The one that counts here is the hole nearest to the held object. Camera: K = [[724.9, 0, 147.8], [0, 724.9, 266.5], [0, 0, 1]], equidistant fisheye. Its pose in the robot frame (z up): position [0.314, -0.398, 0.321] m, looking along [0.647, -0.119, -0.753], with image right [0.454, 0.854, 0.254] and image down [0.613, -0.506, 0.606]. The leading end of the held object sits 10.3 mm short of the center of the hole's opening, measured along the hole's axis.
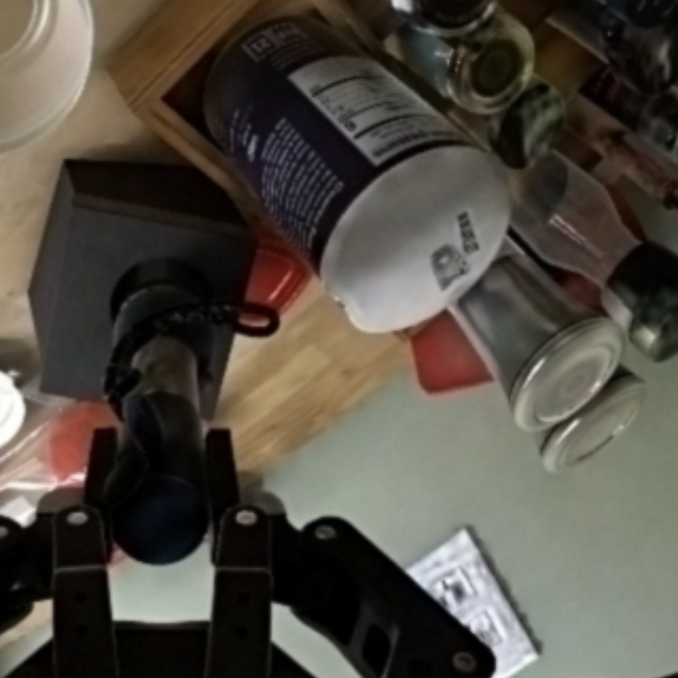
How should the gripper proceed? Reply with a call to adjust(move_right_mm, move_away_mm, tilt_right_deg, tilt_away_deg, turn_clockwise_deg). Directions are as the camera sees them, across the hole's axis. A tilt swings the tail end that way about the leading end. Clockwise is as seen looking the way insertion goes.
adjust(0.5, -3.1, 4, 1, 0)
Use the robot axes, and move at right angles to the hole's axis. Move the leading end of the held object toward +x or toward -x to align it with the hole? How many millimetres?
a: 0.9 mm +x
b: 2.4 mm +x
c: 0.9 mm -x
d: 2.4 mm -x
d
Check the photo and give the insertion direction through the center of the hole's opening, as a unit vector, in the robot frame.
[0.43, 0.00, -0.90]
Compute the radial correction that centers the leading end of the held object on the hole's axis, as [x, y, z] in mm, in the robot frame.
[-2.4, 1.6, -1.1]
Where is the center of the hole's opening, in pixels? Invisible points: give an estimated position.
(163,308)
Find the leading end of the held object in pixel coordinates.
(165,323)
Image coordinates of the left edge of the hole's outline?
(110,317)
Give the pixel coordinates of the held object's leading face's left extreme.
(118,329)
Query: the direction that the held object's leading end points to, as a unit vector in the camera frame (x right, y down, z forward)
[0.03, -0.29, 0.96]
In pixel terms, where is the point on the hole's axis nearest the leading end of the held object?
(165,316)
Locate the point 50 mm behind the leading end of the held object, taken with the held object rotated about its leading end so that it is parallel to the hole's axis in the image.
(172,369)
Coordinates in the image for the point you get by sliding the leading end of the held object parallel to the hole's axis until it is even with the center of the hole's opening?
(163,314)
